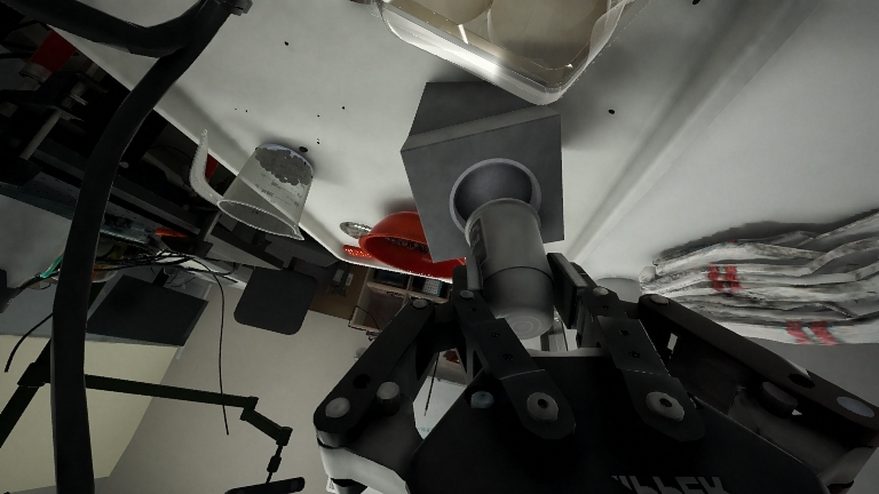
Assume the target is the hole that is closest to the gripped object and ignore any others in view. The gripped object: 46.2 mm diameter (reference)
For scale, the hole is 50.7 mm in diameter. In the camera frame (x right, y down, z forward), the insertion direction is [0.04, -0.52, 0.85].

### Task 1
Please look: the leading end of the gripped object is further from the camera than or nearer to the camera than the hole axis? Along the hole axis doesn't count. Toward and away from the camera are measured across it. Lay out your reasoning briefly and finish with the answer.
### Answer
Leading end at (501, 228), hole at (494, 203)
Gap along the axis ≈ 5.1 mm
Pushed straight in, it lands at (500, 224)
Its miss has a component of 22.0 px further from the camera
Scale that way ≈ 1.43 px/mm
Offset = 22.0 / 1.43 = 15.4 mm
So: Further

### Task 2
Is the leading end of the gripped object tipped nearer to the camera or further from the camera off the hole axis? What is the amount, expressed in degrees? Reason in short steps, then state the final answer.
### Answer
Leading end at (501, 228)
50 mm back along its center line: (515, 290)
If it were straight, that would be at (515, 277)
The difference has a component of 14.2 px further from the camera
At about 1.58 px/mm, that's 14.2 / 1.58 = 9.0 mm
Its rear end leans asin(9.0 / 50) = 10° that way, so its leading end points nearer to the camera
So: 10 degrees nearer
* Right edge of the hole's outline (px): (536, 191)
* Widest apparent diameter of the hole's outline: 85 px
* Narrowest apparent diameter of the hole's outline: 75 px
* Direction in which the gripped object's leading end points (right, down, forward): [0.01, -0.67, 0.74]
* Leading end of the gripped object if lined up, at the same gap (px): (495, 207)
